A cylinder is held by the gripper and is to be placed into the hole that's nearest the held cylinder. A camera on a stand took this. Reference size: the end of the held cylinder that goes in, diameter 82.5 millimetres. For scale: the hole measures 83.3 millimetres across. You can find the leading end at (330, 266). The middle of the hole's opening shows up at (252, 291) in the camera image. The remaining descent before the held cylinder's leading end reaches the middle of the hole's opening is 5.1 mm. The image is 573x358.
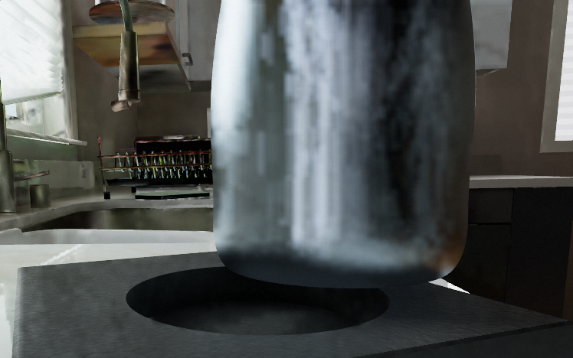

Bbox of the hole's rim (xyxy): [126, 265, 389, 335]
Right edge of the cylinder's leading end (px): (446, 268)
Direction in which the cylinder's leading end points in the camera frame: [0.03, 0.99, 0.13]
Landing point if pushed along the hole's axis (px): (329, 280)

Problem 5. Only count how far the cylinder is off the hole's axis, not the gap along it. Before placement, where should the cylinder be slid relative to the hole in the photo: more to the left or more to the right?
It should be slid more to the left.

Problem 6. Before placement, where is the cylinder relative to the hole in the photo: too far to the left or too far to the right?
It's too far to the right.

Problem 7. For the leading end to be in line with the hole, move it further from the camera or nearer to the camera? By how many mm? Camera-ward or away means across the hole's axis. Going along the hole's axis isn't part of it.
Nearer, 19 mm

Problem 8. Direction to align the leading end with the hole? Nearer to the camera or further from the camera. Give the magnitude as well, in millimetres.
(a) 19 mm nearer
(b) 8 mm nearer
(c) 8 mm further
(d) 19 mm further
a

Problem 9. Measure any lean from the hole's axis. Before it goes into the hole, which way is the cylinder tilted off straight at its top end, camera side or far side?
Far side

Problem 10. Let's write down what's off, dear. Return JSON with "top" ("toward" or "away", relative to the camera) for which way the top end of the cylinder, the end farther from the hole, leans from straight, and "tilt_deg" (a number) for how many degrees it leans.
{"top": "away", "tilt_deg": 2}
